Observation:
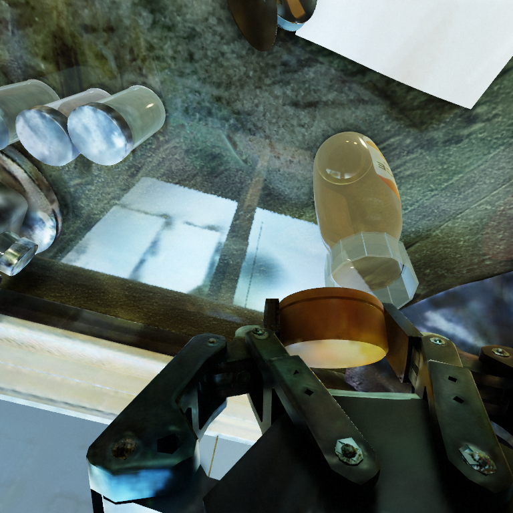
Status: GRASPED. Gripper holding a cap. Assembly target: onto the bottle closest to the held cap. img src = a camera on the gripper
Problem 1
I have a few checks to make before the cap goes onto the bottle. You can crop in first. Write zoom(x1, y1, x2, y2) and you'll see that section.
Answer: zoom(203, 120, 513, 430)
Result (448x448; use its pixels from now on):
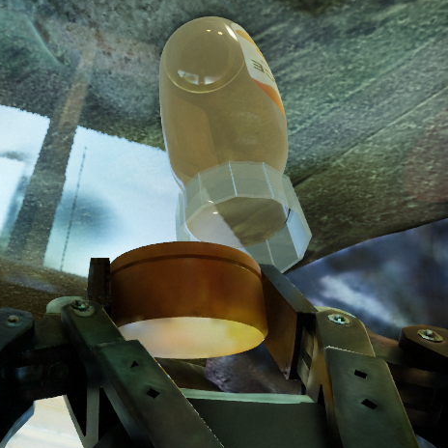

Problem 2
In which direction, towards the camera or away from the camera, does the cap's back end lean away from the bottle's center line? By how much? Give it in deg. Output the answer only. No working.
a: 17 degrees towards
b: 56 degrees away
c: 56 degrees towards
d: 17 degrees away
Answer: d

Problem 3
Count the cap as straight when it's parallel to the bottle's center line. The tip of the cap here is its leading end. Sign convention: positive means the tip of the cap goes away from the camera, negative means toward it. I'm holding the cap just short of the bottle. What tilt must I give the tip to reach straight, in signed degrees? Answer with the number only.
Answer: 17

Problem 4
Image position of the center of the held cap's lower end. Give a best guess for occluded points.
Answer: (179, 274)

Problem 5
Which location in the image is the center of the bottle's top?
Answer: (241, 242)

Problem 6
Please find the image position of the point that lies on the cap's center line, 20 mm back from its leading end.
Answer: (183, 329)

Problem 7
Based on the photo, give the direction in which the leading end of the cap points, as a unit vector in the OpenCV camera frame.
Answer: [0.06, -0.83, 0.55]

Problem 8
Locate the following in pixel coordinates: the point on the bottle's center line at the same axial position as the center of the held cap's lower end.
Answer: (248, 273)

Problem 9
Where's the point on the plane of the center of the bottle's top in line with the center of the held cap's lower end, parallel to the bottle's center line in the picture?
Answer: (178, 244)

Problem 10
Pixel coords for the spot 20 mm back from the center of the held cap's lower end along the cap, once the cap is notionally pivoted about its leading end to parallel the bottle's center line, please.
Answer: (182, 321)
